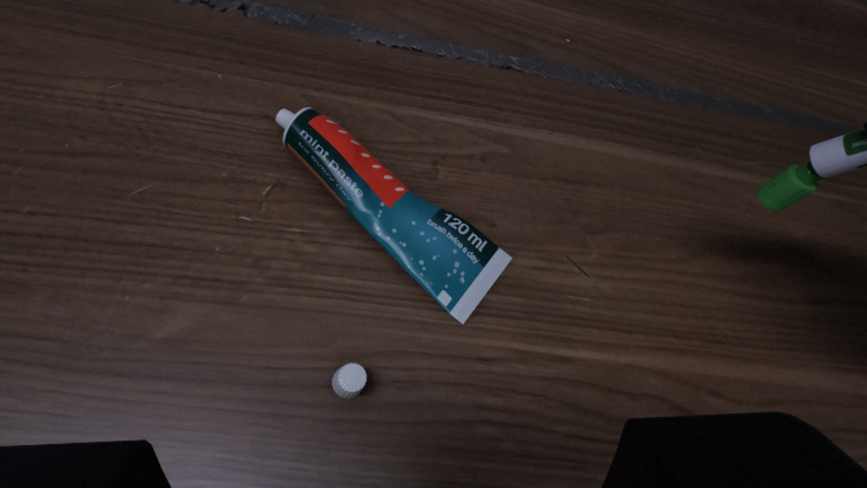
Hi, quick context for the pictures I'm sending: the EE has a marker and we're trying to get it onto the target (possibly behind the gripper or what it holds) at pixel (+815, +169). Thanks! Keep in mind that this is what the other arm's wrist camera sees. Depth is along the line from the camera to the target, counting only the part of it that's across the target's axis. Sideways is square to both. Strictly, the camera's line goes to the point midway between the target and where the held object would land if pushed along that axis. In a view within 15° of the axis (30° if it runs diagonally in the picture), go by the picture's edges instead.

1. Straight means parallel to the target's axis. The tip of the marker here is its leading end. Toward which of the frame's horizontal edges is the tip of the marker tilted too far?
Toward the top edge

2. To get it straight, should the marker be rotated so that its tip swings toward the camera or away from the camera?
Away from the camera

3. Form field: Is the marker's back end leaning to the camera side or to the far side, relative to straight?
The back end leans 7° to the far side.

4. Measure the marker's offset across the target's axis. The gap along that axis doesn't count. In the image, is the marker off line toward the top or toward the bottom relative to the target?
Toward the top

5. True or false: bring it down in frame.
True
